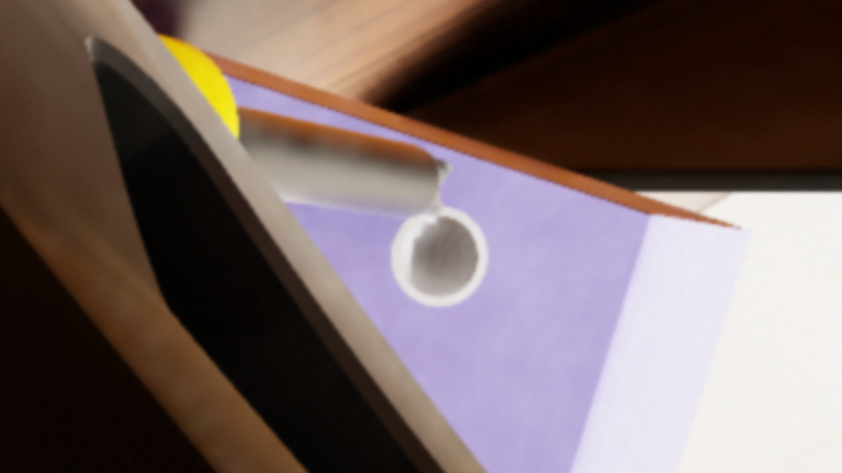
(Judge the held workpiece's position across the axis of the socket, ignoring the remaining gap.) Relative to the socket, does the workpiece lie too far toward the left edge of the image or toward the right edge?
It lies too far toward the right edge.
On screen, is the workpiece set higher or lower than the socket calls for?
higher
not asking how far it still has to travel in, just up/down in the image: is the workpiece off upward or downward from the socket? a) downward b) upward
b
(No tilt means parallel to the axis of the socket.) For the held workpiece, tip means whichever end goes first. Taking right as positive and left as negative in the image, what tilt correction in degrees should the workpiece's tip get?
-4.7°
